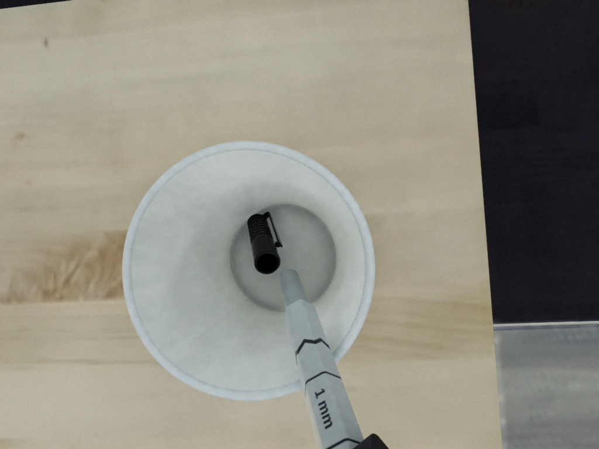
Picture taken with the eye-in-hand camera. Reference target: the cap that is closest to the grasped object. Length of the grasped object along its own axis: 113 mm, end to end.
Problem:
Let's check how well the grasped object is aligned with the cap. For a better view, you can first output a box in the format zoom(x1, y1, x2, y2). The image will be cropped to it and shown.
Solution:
zoom(210, 210, 350, 350)
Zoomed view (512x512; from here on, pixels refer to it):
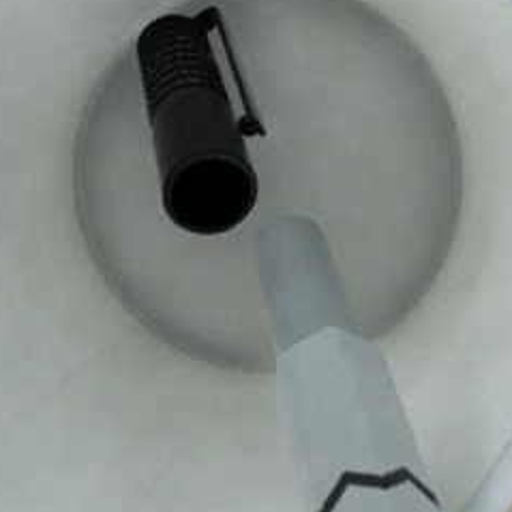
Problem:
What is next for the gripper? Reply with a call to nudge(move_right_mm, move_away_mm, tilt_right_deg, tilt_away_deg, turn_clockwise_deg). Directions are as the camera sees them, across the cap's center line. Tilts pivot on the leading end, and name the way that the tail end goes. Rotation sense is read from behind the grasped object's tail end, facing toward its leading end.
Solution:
nudge(-7.2, 2.4, 1, 4, 0)
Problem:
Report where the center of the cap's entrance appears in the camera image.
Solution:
[211, 194]
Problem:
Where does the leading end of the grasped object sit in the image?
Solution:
[289, 249]
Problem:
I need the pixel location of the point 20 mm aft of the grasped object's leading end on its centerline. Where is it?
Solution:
[318, 340]
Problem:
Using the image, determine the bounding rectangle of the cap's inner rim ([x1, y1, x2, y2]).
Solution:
[170, 158, 251, 229]
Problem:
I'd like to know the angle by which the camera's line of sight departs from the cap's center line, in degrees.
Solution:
31
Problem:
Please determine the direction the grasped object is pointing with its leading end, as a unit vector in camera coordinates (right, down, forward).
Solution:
[-0.17, -0.35, 0.92]
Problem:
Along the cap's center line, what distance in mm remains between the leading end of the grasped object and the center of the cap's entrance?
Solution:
20.8 mm
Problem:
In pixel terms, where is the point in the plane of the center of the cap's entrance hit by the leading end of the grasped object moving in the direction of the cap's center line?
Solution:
[260, 162]
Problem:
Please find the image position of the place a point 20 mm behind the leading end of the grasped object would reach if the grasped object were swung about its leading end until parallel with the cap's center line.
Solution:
[323, 352]
